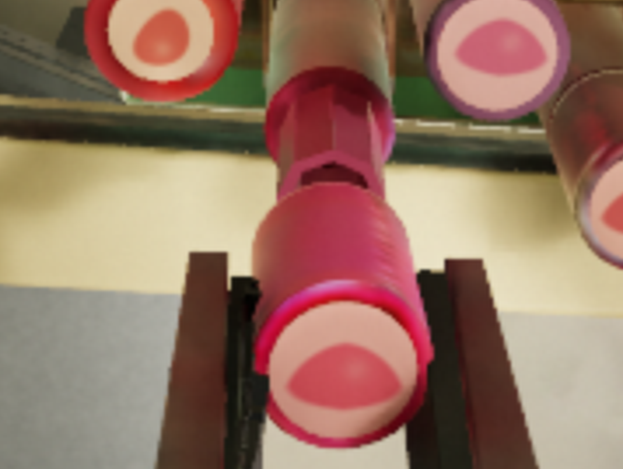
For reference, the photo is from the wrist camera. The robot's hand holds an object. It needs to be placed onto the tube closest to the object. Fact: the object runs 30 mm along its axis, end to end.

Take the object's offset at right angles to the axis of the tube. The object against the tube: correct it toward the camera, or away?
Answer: away
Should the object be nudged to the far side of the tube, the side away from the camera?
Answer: Yes
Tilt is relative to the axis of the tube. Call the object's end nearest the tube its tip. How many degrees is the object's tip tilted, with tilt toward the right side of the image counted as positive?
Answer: -1.7°
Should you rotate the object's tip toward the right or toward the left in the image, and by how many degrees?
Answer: Toward the right, 1.7°
